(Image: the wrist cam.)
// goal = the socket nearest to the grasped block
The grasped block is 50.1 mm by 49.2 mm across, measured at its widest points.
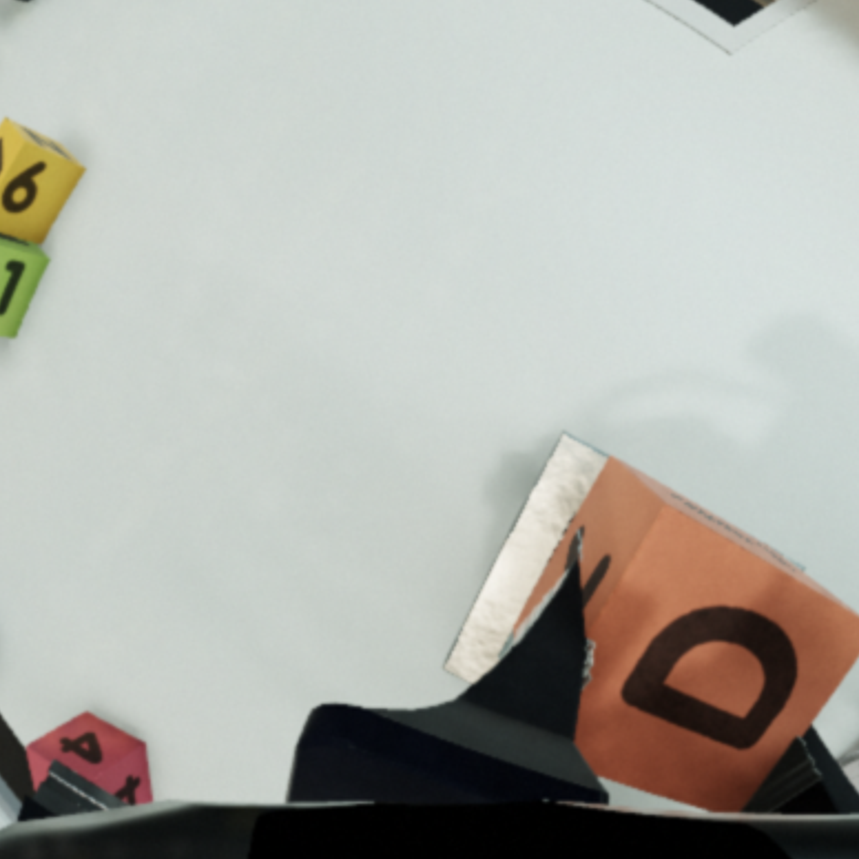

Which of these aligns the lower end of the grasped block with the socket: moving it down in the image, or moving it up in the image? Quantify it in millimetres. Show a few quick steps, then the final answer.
Leading end at (645, 586), socket at (613, 626)
Gap along the axis ≈ 22.6 mm
Pushed straight in, it lands at (640, 570)
Its miss has a component of 56.3 px up in the image
Scale that way ≈ 3.32 px/mm
Offset = 56.3 / 3.32 = 17.0 mm
So: Down, 17.0 mm
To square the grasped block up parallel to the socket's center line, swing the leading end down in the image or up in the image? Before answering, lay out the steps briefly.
Leading end at (645, 586)
50 mm back along its center line: (708, 688)
If it were straight, that would be at (663, 648)
The difference has a component of 42.9 px down in the image
At about 5.37 px/mm, that's 42.9 / 5.37 = 8.0 mm
Its back end leans asin(8.0 / 50) = 9° that way, so its leading end points up in the image
So: Down
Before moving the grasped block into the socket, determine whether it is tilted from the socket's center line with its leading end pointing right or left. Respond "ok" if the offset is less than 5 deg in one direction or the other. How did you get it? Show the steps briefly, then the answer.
Leading end at (645, 586)
50 mm back along its center line: (708, 688)
If it were straight, that would be at (663, 648)
The difference has a component of 46.9 px right
At about 5.69 px/mm, that's 46.9 / 5.69 = 8.2 mm
Its back end leans asin(8.2 / 50) = 9° that way, so its leading end points left
So: Left
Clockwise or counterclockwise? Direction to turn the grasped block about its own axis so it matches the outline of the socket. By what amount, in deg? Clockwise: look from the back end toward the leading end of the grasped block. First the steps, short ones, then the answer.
Across its leading end, its midline runs from (597, 664) to (696, 503)
Matched to the socket, that would run from (599, 665) to (695, 502)
So it's rolled about 1° clockwise
So: Counterclockwise, 1 deg
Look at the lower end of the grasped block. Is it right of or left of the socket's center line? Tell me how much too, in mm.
Right, 8.1 mm
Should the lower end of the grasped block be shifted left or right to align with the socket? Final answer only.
Left
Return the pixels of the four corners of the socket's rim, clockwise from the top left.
(576, 508), (732, 593), (647, 733), (497, 657)
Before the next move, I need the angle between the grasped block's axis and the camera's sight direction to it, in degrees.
25 deg
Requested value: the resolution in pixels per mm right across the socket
3.4
